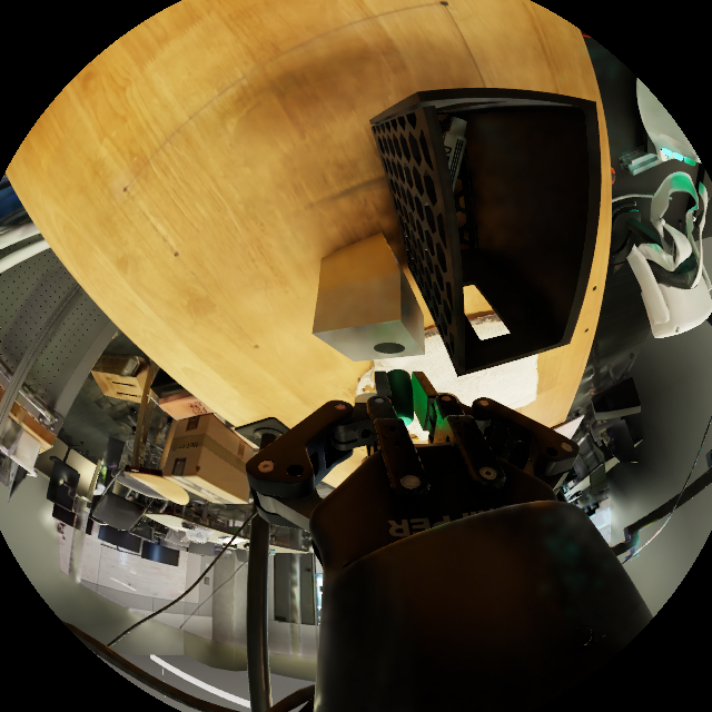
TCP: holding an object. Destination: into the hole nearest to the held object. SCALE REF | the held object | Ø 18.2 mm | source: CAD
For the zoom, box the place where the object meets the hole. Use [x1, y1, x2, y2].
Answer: [320, 340, 450, 470]
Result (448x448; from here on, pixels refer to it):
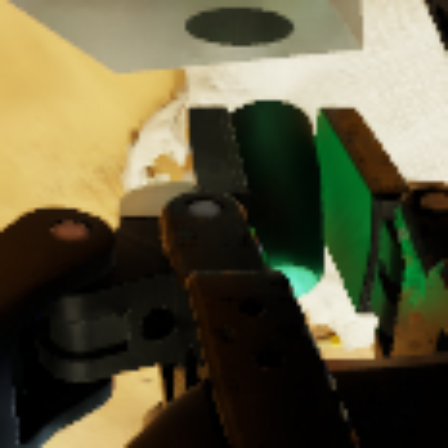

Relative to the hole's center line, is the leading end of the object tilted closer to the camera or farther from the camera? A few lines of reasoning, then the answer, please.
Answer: If it were straight, the object would be seen about 75° from end-on
It's seen about 49° from end-on
Its tail end leans 75 - 49 = 26° closer to the camera, so its leading end points farther from the camera
=> farther

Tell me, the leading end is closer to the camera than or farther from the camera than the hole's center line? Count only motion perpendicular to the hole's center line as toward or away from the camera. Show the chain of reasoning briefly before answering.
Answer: Leading end at (266, 131), hole at (239, 27)
Gap along the axis ≈ 22.7 mm
Pushed straight in, it lands at (268, 19)
Its miss has a component of 9.1 px closer to the camera
Scale that way ≈ 1.83 px/mm
Offset = 9.1 / 1.83 = 5.0 mm
=> closer

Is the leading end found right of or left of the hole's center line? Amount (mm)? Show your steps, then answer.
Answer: Leading end at (266, 131), hole at (239, 27)
Gap along the axis ≈ 22.7 mm
Pushed straight in, it lands at (268, 19)
Its miss has a component of 28.5 px right
Scale that way ≈ 5.02 px/mm
Offset = 28.5 / 5.02 = 5.7 mm
=> right, 5.7 mm

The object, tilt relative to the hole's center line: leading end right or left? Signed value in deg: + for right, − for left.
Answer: -3

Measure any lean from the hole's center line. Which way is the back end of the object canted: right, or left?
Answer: It's canted right.

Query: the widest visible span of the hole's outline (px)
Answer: 109 px

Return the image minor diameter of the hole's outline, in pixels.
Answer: 39 px

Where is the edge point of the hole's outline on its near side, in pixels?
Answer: (239, 6)

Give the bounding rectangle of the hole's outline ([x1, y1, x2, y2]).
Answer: [185, 7, 293, 46]

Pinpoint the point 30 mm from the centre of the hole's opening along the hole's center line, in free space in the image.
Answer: (235, 173)

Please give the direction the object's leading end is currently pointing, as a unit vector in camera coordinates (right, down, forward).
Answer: [0.05, -0.70, 0.71]

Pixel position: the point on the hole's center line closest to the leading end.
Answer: (236, 137)

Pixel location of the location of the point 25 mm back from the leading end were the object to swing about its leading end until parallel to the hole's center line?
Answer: (262, 263)
